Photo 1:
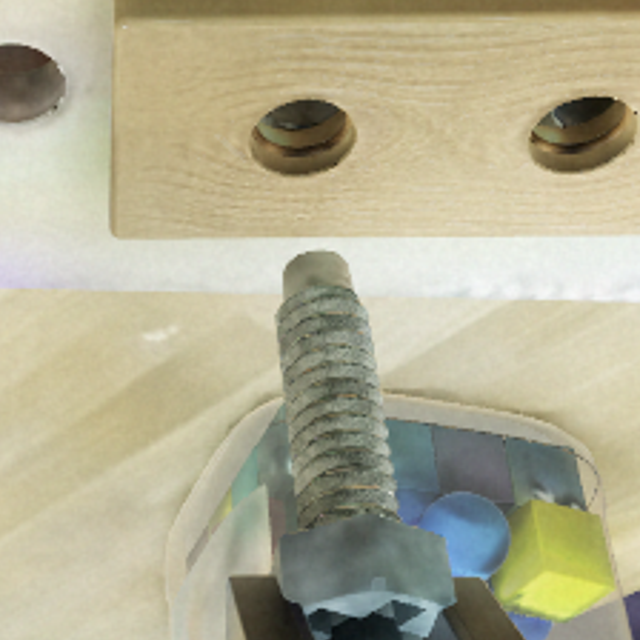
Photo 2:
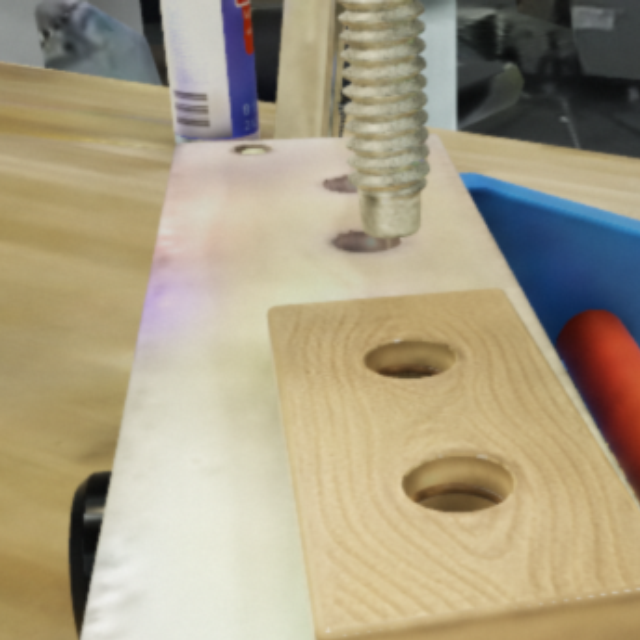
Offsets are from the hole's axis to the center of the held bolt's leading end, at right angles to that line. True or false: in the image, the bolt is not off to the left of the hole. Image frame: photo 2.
False
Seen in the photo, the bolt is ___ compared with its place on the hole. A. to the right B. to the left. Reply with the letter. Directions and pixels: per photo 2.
B
